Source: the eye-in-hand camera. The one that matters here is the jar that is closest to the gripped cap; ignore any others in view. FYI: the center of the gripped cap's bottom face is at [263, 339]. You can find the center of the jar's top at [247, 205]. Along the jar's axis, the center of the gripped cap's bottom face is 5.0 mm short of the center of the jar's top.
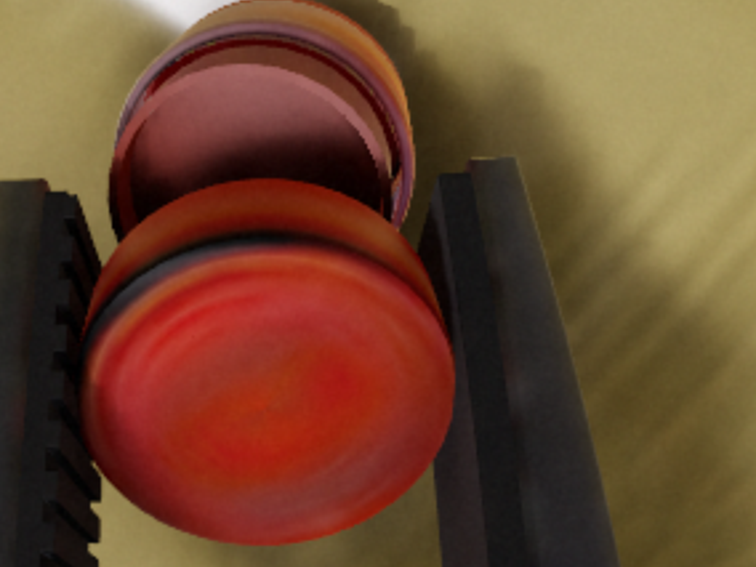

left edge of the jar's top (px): [109, 165]
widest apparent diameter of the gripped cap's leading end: 348 px
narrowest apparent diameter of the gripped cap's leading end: 295 px
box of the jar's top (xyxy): [107, 64, 392, 333]
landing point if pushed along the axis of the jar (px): [268, 316]
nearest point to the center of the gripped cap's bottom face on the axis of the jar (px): [240, 224]

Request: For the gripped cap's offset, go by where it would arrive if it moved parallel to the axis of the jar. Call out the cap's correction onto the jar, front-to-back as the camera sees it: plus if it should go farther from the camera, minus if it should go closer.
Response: -10.9 mm

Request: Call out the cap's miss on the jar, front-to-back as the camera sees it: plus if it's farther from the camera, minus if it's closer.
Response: +10.9 mm

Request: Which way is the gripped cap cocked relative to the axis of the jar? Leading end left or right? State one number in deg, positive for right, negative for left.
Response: -8

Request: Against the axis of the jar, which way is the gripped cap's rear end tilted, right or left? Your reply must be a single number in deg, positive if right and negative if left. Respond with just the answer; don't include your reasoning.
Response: 8
